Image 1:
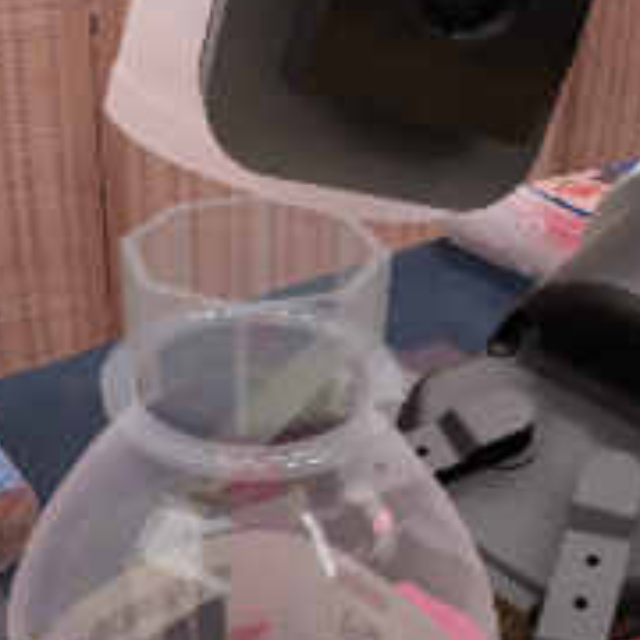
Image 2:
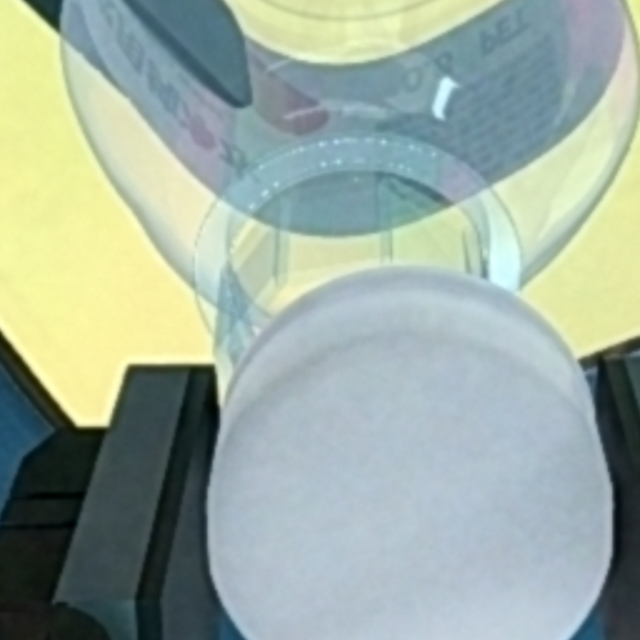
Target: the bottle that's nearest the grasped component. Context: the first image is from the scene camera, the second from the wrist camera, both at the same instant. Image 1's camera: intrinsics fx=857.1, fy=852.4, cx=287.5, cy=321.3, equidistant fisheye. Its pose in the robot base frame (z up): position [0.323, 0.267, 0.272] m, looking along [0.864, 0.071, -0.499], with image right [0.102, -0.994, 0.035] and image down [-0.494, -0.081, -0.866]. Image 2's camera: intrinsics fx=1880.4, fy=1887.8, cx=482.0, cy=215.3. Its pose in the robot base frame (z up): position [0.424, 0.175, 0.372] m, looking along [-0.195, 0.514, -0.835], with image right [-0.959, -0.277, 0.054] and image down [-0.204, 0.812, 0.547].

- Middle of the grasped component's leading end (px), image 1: x=285, y=143
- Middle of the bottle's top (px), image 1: x=254, y=244
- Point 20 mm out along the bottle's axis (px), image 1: x=258, y=40
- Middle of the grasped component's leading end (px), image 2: x=408, y=441
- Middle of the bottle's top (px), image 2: x=360, y=375
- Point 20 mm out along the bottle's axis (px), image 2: x=360, y=528
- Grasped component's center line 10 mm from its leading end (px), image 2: x=409, y=495
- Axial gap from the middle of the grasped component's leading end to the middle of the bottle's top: 11.6 mm
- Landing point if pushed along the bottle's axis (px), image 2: x=405, y=357
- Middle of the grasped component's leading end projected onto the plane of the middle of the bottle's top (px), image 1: x=281, y=261
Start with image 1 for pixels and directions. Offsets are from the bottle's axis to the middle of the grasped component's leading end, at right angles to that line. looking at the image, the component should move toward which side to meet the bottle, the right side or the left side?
the left side
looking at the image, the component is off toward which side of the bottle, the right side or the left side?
the right side
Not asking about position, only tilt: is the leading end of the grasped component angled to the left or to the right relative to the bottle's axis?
Left
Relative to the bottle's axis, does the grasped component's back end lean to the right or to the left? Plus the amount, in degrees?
14 deg right
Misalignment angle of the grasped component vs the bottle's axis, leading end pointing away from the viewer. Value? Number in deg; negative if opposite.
-2
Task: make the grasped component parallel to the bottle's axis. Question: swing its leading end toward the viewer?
No
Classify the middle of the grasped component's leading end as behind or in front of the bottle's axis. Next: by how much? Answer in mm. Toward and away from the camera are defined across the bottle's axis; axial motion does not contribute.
3.7 mm in front
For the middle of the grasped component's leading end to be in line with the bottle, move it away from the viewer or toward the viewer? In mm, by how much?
3.7 mm away
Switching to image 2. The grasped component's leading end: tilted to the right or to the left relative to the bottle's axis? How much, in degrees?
0 deg
